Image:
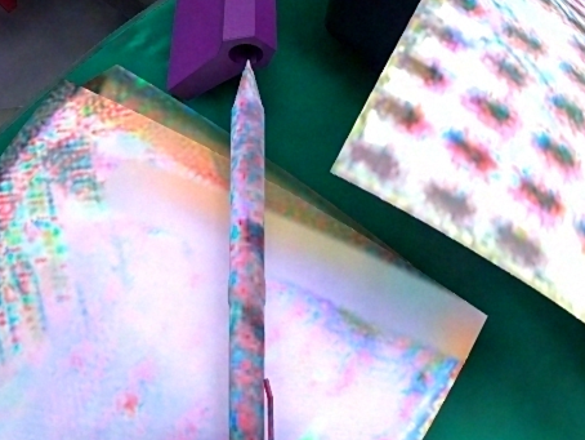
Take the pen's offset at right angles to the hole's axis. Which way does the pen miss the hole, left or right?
right
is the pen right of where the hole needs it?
yes
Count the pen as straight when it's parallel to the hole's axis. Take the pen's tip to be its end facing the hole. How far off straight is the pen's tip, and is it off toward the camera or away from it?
4°, toward the camera
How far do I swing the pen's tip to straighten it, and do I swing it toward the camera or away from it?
4°, away from the camera
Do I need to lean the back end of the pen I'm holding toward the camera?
Yes.
